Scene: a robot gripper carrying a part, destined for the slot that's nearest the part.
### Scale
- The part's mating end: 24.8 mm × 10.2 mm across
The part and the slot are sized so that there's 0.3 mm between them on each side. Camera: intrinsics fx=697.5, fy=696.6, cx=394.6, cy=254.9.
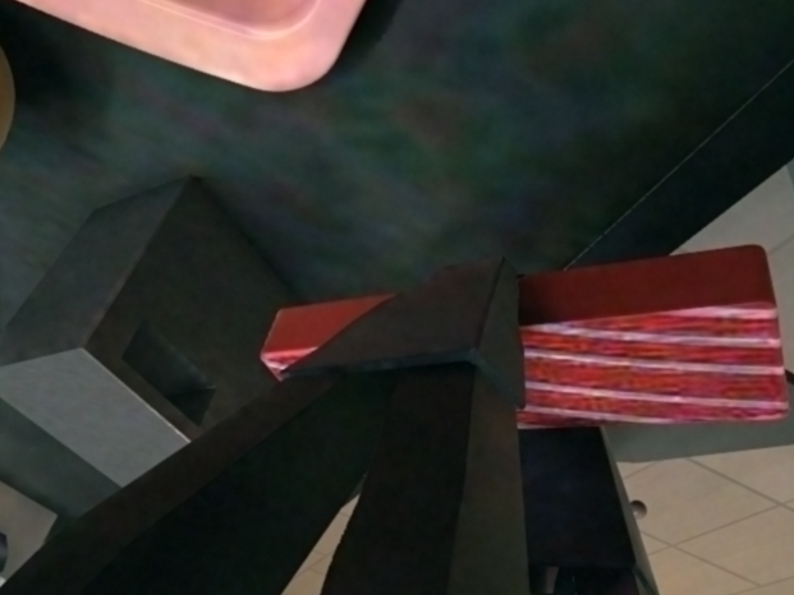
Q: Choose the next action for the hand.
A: Tilt the part's back end 4° up in the image, pivoting on its leading end. Shift the part 4.7 mm up in the image and 10.5 mm farther from the camera. Then guide it straight in.

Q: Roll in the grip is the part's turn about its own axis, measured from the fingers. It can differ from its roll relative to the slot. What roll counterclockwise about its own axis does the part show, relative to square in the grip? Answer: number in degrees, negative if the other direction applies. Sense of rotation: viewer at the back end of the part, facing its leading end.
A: 2
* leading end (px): (302, 374)
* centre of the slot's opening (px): (172, 373)
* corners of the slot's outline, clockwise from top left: (144, 317), (216, 387), (198, 427), (120, 358)
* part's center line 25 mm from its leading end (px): (431, 363)
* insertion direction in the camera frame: [-0.87, 0.22, 0.45]
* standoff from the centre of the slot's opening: 41.7 mm
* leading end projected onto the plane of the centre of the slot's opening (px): (136, 403)
